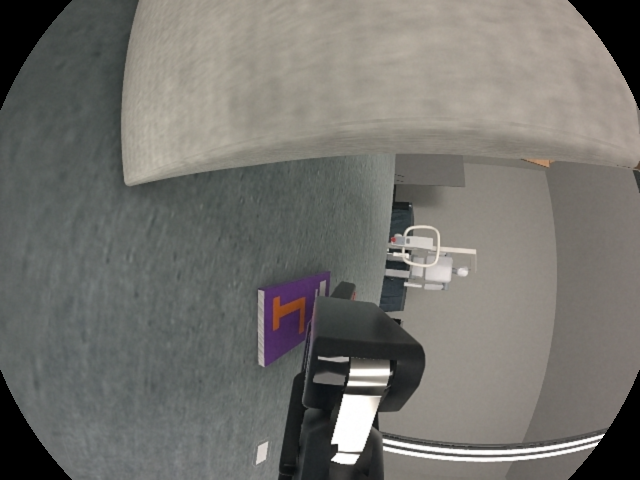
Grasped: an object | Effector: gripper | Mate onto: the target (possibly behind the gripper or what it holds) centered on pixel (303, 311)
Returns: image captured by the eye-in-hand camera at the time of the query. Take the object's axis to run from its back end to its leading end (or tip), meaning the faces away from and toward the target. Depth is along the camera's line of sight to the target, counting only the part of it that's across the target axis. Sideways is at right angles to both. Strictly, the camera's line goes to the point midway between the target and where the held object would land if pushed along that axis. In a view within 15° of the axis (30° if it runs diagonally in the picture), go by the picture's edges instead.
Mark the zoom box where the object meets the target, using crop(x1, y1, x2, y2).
crop(180, 230, 380, 430)
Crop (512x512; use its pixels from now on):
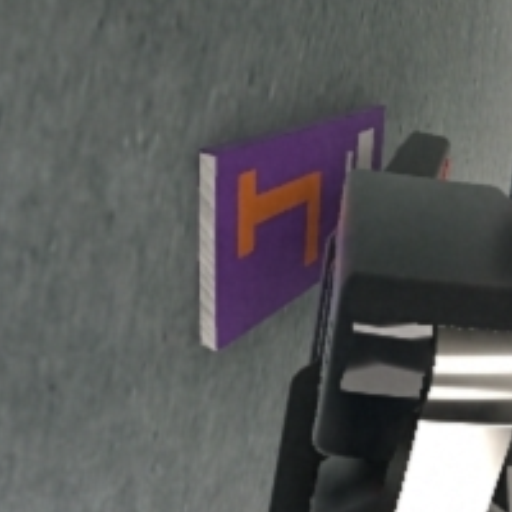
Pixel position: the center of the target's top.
(316, 209)
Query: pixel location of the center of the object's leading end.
(364, 246)
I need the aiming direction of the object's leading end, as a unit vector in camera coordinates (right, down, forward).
[-0.95, -0.18, 0.24]
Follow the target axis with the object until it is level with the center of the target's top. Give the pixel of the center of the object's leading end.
(317, 234)
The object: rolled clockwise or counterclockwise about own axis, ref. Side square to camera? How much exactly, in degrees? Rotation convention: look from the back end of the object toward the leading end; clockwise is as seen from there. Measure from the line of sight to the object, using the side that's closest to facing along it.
27.1 degrees counterclockwise
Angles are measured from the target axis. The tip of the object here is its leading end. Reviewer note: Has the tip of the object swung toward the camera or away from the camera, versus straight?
The tip has swung 12.9° toward the camera.
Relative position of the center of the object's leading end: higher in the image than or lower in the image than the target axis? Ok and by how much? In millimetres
8.6 mm lower
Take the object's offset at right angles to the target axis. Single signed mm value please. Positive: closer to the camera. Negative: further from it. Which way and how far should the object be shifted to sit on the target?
5.4
